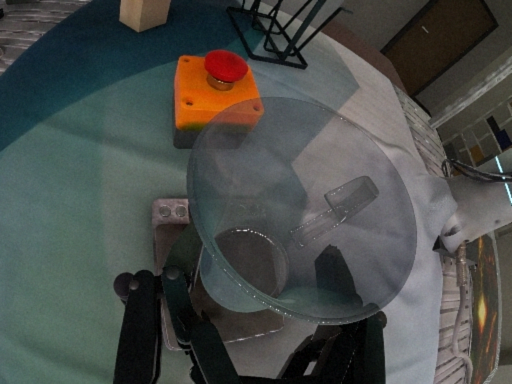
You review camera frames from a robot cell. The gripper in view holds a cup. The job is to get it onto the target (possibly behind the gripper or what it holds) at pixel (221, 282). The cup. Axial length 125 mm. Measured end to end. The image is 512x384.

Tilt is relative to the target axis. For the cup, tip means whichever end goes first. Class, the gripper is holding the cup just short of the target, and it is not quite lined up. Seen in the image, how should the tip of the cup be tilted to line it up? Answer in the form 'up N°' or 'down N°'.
up 9°
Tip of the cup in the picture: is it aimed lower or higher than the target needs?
lower
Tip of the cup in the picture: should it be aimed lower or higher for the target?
higher
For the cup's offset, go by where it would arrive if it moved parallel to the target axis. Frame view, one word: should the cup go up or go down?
down
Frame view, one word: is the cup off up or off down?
up
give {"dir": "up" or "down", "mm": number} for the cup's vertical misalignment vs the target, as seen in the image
{"dir": "up", "mm": 8}
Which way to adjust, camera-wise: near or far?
Near.
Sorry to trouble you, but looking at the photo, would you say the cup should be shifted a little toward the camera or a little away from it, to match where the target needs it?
toward
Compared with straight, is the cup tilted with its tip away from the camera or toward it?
It's tilted with its tip away from the camera.
